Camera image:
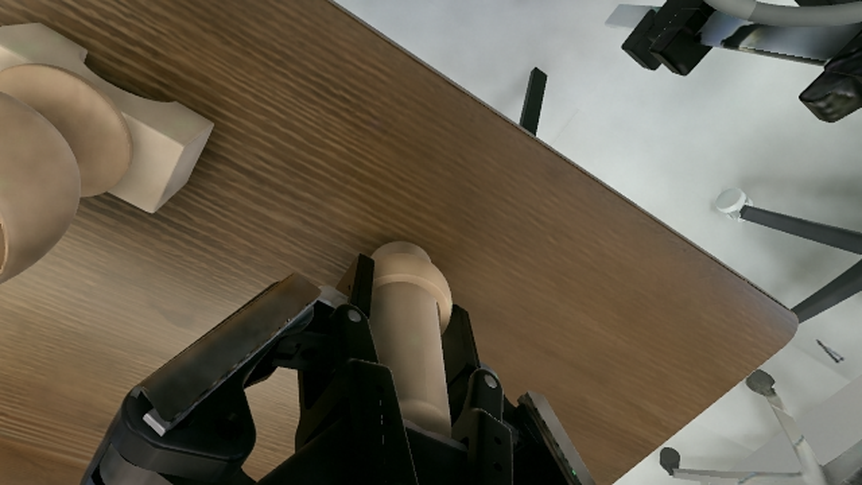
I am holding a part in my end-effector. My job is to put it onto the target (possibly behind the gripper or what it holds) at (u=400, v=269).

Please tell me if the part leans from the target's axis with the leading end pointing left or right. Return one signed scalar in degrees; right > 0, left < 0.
0
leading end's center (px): (400, 292)
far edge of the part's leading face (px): (400, 329)
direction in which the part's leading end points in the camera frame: [-0.05, -0.49, 0.87]
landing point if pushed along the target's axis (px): (400, 273)
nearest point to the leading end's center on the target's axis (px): (400, 289)
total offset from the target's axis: 2 mm
